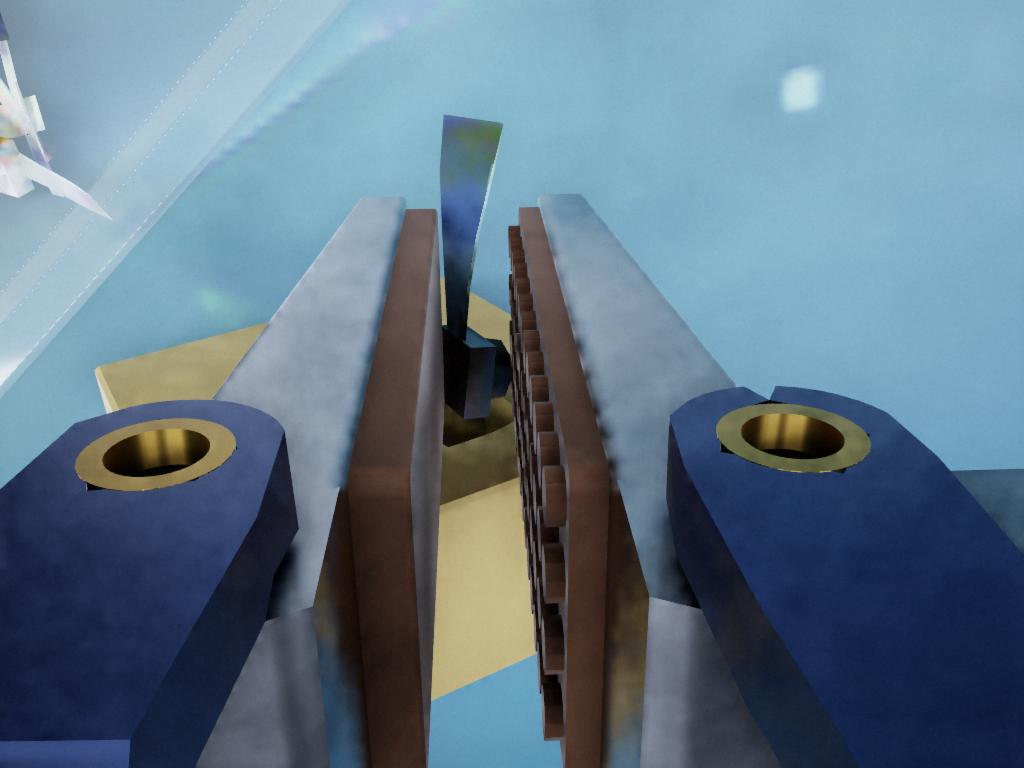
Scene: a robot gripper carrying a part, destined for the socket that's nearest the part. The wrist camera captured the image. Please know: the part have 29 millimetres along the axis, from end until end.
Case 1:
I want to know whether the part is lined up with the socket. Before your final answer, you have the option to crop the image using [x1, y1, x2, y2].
[210, 100, 780, 670]
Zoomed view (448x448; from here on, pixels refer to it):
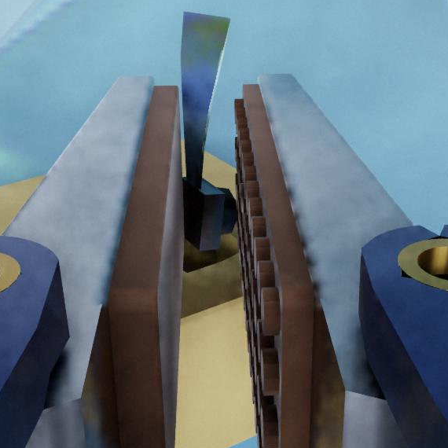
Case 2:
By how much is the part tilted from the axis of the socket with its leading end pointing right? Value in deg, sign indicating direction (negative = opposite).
-11
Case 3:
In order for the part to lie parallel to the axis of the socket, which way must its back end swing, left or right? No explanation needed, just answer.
Left
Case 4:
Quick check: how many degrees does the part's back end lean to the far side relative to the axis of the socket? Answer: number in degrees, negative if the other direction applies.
3
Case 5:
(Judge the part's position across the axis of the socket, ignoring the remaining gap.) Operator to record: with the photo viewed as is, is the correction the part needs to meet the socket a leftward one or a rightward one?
Leftward
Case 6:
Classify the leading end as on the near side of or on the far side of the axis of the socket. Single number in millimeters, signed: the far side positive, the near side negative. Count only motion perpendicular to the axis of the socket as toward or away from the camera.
-7.5
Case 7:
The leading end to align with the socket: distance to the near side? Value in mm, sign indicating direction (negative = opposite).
-7.5
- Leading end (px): (205, 239)
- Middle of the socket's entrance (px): (194, 246)
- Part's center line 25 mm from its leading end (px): (221, 46)
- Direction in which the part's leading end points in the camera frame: [-0.09, 0.93, 0.36]
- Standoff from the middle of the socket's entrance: 4.5 mm
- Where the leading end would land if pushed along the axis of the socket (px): (209, 269)
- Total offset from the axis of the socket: 7.7 mm
